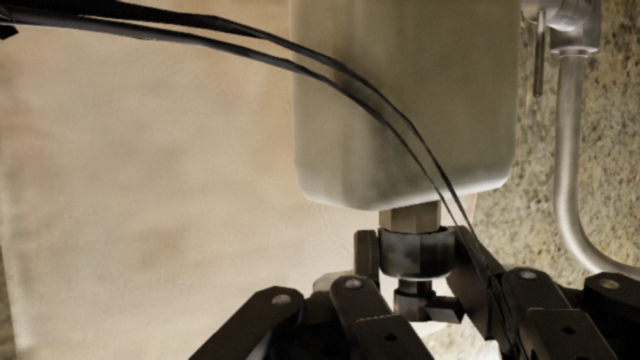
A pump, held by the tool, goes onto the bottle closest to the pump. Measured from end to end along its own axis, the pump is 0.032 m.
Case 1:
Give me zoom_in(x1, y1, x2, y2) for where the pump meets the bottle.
zoom_in(340, 200, 490, 350)
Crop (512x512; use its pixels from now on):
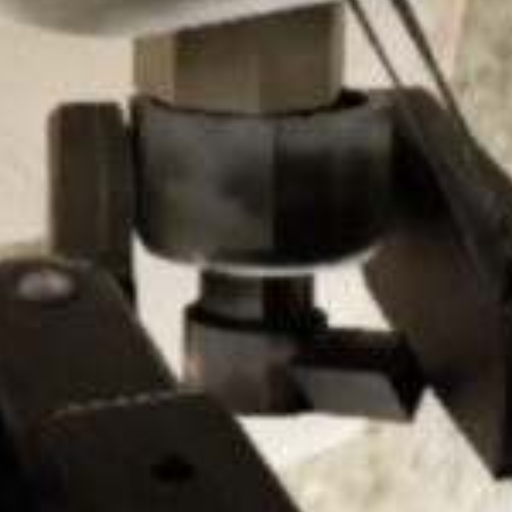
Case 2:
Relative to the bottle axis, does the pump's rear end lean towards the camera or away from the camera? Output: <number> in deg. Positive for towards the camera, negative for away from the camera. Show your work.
Leading end at (257, 93)
30 mm back along its center line: (253, 390)
If it were straight, that would be at (252, 380)
The difference has a component of 11.5 px towards the camera
At about 4.35 px/mm, that's 11.5 / 4.35 = 2.6 mm
Its rear end leans asin(2.6 / 30) = 5° that way, so its leading end points away from the camera
Final answer: 5
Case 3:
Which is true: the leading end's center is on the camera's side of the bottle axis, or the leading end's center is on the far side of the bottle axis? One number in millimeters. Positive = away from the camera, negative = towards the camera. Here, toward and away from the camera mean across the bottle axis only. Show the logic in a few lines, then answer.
Leading end at (257, 93), bottle at (238, 86)
Gap along the axis ≈ 2.1 mm
Pushed straight on, it lands at (258, 72)
Its miss has a component of 14.3 px away from the camera
Scale that way ≈ 2.61 px/mm
Offset = 14.3 / 2.61 = 5.5 mm
Final answer: 5.5
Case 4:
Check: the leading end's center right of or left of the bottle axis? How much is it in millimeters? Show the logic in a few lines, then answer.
Leading end at (257, 93), bottle at (238, 86)
Gap along the axis ≈ 2.1 mm
Pushed straight on, it lands at (258, 72)
Its miss has a component of 20.0 px right
Scale that way ≈ 10.56 px/mm
Offset = 20.0 / 10.56 = 1.9 mm
Final answer: right, 1.9 mm
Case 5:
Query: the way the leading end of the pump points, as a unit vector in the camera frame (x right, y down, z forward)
[0.00, -1.00, -0.08]
